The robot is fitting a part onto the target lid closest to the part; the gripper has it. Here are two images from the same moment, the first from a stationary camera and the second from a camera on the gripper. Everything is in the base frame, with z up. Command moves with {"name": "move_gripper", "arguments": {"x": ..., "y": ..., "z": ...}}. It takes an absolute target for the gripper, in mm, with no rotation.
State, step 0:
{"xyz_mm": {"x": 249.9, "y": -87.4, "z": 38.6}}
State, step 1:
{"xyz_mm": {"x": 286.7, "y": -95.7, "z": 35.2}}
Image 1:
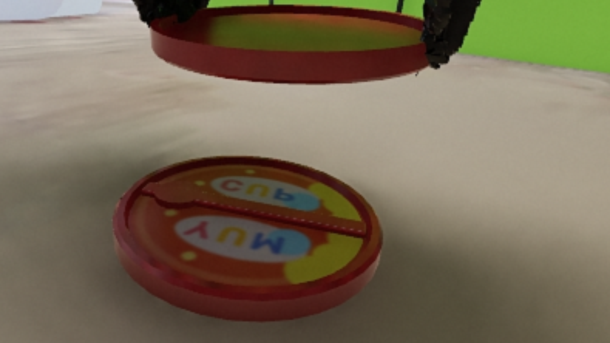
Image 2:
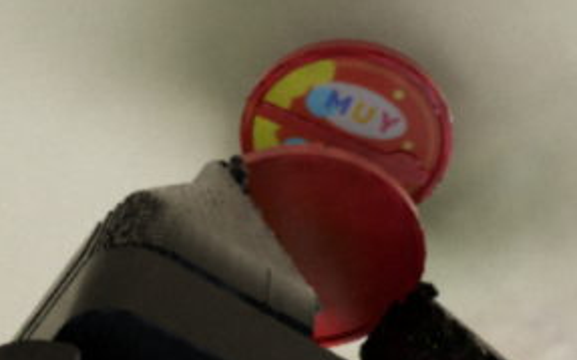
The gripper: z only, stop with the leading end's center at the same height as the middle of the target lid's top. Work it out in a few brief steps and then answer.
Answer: Now at {"x": 286.7, "y": -95.7, "z": 35.2}
Move by {"x": 0.0, "y": 0.0, "z": -29.2}
x: 286.7 + 0.0 = 286.7
y: -95.7 + 0.0 = -95.7
z: 35.2 - 29.2 = 6.0
Final answer: {"name": "move_gripper", "arguments": {"x": 286.7, "y": -95.7, "z": 6.0}}
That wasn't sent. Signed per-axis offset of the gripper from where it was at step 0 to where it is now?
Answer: {"x": 36.8, "y": -8.3, "z": -3.4}
